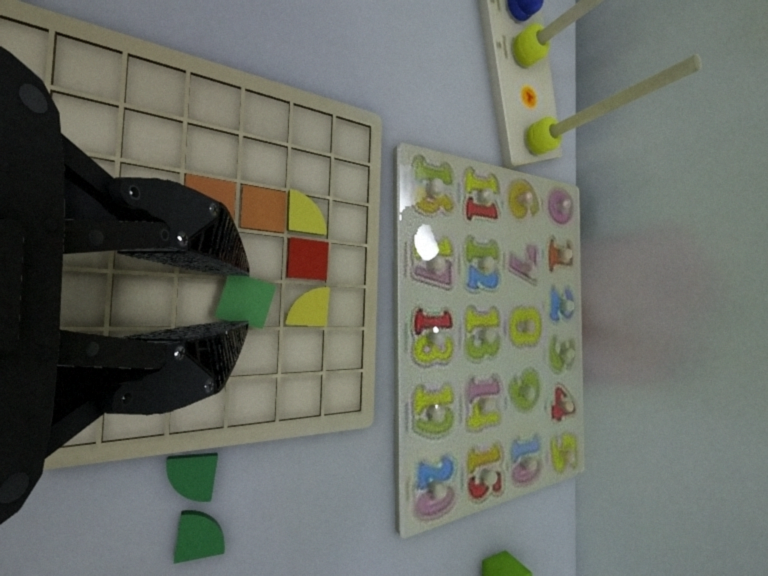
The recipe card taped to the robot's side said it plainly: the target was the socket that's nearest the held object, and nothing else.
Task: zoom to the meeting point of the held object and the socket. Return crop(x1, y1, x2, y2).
crop(180, 230, 320, 370)
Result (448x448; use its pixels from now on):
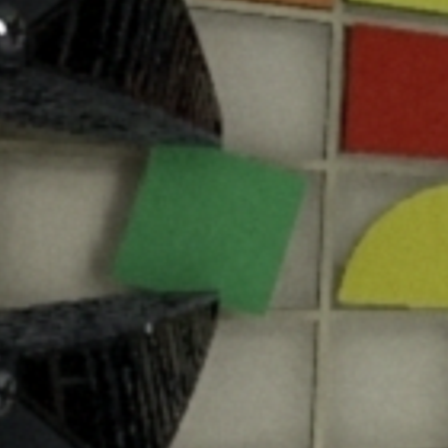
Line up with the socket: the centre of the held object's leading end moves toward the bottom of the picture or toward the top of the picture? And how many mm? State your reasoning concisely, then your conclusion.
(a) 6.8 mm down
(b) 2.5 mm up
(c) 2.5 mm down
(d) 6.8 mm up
Leading end at [208, 226], socket at [249, 237]
Gap along the axis ≈ 15.4 mm
Pushed straight in, it lands at [201, 225]
Its miss has a component of 12.7 px toward the top of the picture
Scale that way ≈ 5.15 px/mm
Offset = 12.7 / 5.15 = 2.5 mm
So: c
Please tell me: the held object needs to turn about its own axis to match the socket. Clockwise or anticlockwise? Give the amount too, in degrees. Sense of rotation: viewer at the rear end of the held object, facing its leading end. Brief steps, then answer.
Across its leading end, its midline runs from [185, 297] to [232, 156]
Matched to the socket, that would run from [205, 299] to [212, 152]
So it's rolled about 15° clockwise
So: anticlockwise, 15 deg
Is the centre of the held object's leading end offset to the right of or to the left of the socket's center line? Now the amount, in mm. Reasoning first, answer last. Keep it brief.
Leading end at [208, 226], socket at [249, 237]
Gap along the axis ≈ 15.4 mm
Pushed straight in, it lands at [201, 225]
Its miss has a component of 48.4 px to the left
Scale that way ≈ 5.51 px/mm
Offset = 48.4 / 5.51 = 8.8 mm
So: left, 8.8 mm
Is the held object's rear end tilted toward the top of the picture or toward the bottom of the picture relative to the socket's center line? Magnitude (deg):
Unclear from this view: somewhere between 14 deg up and 17 deg down. I'd look again from closer, or from another side.
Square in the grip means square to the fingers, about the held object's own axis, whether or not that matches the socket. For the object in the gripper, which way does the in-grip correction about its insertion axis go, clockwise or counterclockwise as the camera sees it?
counterclockwise
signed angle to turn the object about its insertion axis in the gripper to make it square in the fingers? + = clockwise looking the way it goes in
-16°
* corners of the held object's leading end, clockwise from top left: [157, 132], [302, 179], [258, 315], [106, 277]
